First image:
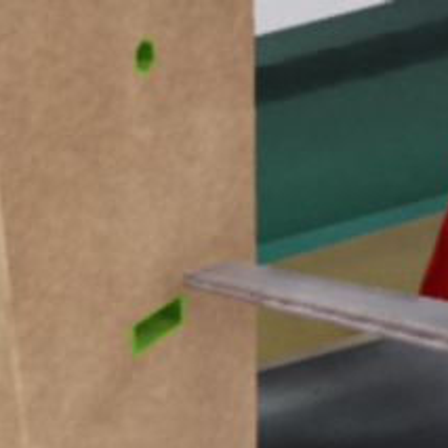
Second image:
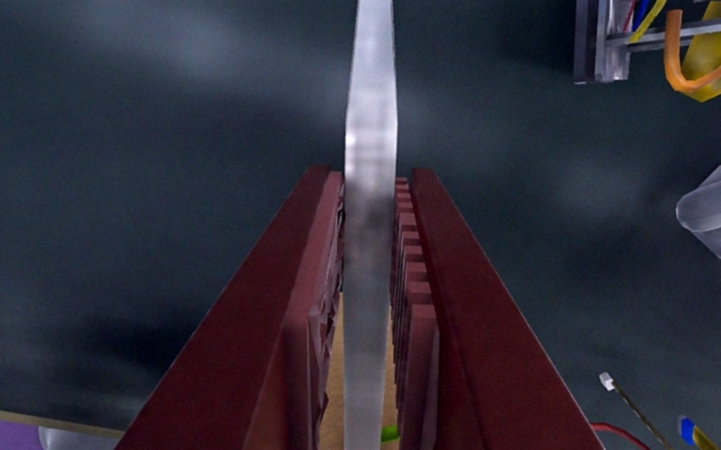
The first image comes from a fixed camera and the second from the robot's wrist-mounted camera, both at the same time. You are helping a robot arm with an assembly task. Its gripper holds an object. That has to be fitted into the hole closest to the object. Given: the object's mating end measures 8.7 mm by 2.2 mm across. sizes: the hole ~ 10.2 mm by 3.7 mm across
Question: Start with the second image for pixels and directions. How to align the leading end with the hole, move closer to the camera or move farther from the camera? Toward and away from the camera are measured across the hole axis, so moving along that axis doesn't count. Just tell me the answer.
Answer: Farther
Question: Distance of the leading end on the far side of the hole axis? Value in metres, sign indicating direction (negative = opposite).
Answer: -0.006
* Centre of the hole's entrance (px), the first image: [158, 324]
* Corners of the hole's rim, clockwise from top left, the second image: [357, 434], [396, 426], [399, 438], [359, 446]
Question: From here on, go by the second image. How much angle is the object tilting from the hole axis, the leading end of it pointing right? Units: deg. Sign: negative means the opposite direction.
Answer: -10.6
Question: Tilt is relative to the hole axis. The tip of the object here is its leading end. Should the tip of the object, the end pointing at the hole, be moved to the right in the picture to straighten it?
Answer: Yes
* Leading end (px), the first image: [206, 273]
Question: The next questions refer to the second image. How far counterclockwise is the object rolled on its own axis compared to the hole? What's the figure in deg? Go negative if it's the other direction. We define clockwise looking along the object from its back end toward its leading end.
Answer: -8.7
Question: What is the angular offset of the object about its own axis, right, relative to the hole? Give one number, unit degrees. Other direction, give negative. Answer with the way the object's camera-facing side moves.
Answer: -8.7
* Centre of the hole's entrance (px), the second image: [378, 436]
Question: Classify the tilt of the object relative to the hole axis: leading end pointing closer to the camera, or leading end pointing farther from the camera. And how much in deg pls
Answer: 2.0° farther
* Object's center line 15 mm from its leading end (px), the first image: [315, 297]
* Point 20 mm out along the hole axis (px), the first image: [317, 355]
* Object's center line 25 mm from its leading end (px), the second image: [365, 365]
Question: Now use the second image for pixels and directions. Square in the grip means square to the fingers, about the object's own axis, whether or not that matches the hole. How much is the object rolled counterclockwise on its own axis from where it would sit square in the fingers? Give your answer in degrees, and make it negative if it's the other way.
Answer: -1.2
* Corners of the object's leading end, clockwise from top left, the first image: [182, 271], [230, 259], [229, 274], [181, 287]
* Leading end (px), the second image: [362, 448]
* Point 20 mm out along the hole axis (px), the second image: [365, 375]
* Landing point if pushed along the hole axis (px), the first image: [174, 268]
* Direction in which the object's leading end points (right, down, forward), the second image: [-0.03, 0.91, 0.41]
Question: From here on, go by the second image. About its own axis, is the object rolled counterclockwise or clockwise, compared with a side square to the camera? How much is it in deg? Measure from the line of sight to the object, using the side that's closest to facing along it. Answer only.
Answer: 0.7° clockwise
